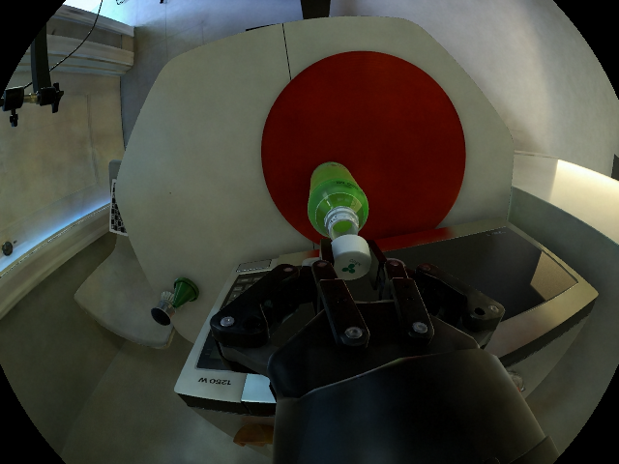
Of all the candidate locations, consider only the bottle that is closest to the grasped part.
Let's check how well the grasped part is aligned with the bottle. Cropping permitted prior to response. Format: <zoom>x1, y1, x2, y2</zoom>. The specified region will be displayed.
<zoom>310, 200, 410, 300</zoom>
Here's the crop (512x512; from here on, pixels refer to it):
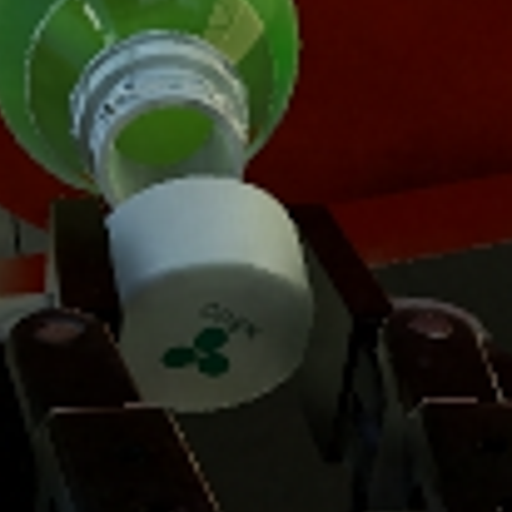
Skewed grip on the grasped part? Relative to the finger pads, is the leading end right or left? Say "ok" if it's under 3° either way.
ok
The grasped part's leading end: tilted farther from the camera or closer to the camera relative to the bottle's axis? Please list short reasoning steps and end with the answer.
Leading end at (193, 253)
10 mm back along its center line: (201, 303)
If it were straight, that would be at (201, 289)
The difference has a component of 14.7 px farther from the camera
At about 6.25 px/mm, that's 14.7 / 6.25 = 2.4 mm
Its back end leans asin(2.4 / 10) = 14° that way, so its leading end points closer to the camera
So: closer
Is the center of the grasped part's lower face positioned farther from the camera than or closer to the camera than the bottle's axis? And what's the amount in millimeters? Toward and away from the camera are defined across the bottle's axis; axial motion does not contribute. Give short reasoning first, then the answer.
Leading end at (193, 253), bottle at (170, 165)
Gap along the axis ≈ 30.0 mm
Pushed straight on, it lands at (172, 165)
Its miss has a component of 0.0 px closer to the camera
Scale that way ≈ 5.49 px/mm
Offset = 0.0 / 5.49 = 0.0 mm
So: 0.0 mm
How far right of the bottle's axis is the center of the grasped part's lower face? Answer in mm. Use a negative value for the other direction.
0.3
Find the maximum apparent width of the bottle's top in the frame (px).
151 px
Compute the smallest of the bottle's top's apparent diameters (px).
135 px
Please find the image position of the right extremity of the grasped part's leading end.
(296, 232)
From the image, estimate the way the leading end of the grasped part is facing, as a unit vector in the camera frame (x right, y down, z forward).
[0.01, -0.62, 0.78]
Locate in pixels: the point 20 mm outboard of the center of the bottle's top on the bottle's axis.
(183, 221)
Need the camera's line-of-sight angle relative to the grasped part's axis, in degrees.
44°
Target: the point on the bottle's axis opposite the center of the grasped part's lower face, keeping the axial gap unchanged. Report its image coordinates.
(191, 254)
